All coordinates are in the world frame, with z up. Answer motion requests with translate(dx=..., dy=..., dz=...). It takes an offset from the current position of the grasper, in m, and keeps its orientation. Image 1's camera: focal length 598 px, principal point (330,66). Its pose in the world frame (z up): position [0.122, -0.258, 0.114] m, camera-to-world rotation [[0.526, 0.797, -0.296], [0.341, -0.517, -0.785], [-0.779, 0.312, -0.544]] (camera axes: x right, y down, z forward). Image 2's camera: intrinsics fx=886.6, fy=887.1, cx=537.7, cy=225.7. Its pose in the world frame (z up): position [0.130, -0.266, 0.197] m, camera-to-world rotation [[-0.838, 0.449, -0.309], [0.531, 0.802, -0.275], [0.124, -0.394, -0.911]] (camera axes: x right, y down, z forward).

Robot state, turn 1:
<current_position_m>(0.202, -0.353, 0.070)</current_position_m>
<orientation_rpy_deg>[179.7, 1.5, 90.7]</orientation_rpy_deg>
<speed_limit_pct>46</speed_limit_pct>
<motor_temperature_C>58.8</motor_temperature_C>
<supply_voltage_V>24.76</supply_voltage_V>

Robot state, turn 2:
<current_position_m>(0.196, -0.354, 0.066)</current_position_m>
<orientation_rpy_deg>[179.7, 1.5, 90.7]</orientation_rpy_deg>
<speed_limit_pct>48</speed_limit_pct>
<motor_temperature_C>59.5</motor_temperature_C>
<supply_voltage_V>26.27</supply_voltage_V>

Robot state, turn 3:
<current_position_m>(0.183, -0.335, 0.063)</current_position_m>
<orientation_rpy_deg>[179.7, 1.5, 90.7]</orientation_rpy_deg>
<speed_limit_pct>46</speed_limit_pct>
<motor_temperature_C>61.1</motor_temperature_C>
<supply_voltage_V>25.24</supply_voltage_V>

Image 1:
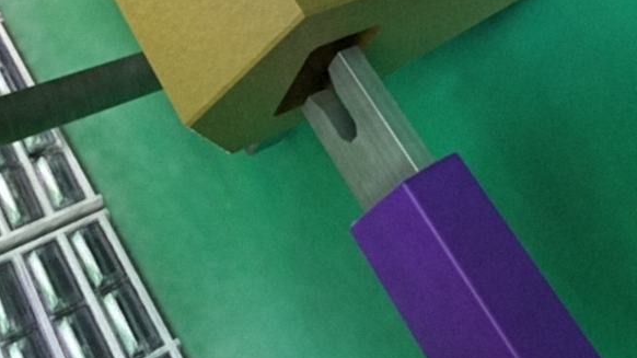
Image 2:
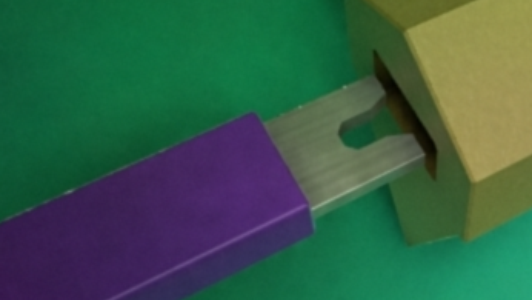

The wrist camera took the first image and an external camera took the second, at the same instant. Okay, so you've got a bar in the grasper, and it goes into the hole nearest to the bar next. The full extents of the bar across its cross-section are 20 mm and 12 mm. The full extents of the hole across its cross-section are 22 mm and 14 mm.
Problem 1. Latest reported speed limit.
46%
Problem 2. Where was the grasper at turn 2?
(0.196, -0.354, 0.066)
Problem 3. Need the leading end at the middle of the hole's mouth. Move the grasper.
translate(dx=-0.001, dy=0.000, dz=0.000)
